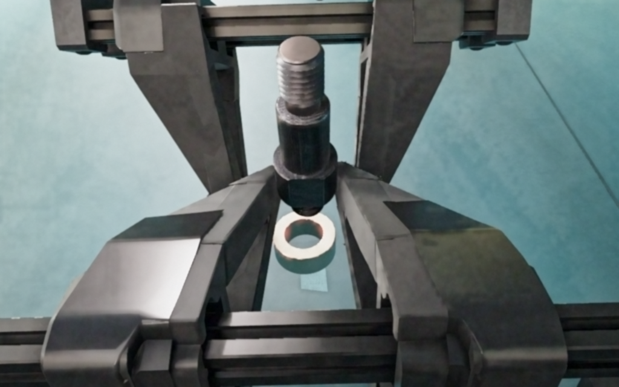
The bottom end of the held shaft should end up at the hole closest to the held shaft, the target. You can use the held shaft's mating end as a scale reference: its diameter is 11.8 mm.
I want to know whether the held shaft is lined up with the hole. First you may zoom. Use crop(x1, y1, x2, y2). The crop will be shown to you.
crop(200, 70, 460, 330)
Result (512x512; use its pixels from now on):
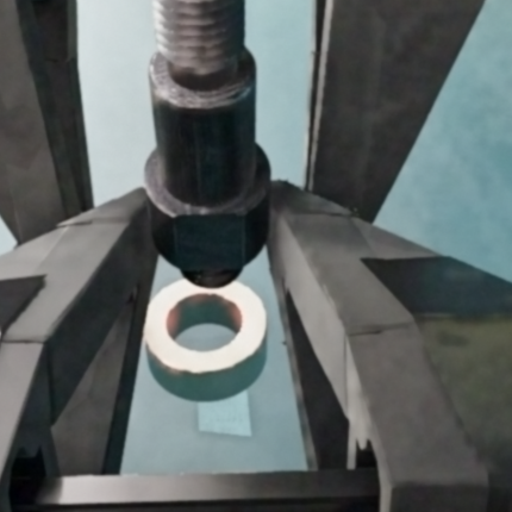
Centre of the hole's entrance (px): [204, 321]
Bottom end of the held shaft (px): [210, 266]
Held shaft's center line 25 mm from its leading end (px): [206, 176]
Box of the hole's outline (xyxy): [166, 292, 242, 351]
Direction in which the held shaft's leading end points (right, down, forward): [0.02, 0.58, 0.81]
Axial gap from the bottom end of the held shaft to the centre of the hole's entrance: 21.7 mm
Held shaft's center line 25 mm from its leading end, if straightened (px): [202, 159]
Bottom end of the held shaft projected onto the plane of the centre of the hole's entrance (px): [216, 342]

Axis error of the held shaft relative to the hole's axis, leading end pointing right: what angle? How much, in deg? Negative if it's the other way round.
-1

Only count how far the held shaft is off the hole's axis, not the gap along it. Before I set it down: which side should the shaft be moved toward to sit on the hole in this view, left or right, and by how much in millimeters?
Left, 2.0 millimeters

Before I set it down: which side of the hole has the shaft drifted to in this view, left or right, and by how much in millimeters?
Right, 2.0 millimeters

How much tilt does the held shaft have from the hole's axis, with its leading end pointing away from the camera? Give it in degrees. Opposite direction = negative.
9

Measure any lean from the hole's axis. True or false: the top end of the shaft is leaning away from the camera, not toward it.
False

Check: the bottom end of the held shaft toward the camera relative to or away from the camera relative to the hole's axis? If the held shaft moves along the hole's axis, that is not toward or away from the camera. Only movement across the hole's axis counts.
Toward

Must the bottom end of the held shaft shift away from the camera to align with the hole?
Yes
